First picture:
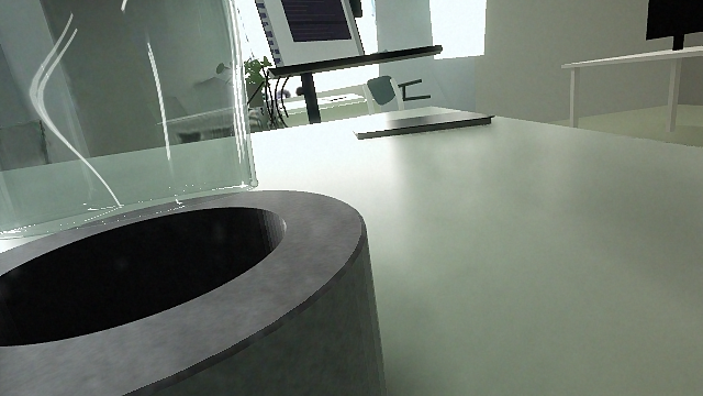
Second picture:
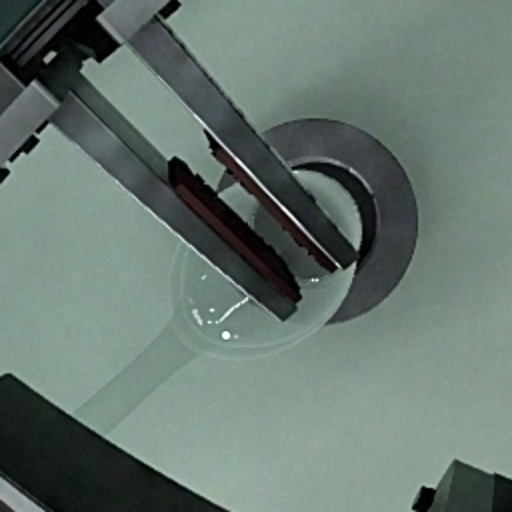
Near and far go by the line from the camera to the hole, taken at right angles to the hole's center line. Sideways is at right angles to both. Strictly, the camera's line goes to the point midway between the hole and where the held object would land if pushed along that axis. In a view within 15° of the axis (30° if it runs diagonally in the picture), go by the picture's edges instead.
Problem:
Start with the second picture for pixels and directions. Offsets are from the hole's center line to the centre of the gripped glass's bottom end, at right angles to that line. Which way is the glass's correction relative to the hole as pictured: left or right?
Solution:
Right
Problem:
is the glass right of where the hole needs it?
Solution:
no
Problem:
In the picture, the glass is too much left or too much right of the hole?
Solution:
Too much left
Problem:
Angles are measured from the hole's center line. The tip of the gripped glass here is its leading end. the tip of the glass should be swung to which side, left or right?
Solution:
left
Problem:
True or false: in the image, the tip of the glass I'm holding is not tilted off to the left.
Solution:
True
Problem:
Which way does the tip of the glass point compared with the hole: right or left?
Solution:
Right
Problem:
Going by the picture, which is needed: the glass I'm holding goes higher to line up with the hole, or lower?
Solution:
higher
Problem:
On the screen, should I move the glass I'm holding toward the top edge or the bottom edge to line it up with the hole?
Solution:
top
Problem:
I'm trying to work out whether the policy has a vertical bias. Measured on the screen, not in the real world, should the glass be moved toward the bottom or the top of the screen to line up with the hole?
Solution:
Top
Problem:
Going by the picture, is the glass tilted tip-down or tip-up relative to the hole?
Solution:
tip-up
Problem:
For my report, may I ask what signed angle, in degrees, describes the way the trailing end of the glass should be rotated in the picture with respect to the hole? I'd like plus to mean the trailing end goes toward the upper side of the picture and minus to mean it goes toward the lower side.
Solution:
+12°
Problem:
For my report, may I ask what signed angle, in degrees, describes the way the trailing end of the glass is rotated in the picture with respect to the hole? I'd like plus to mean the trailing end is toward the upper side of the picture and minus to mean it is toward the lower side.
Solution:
-12°
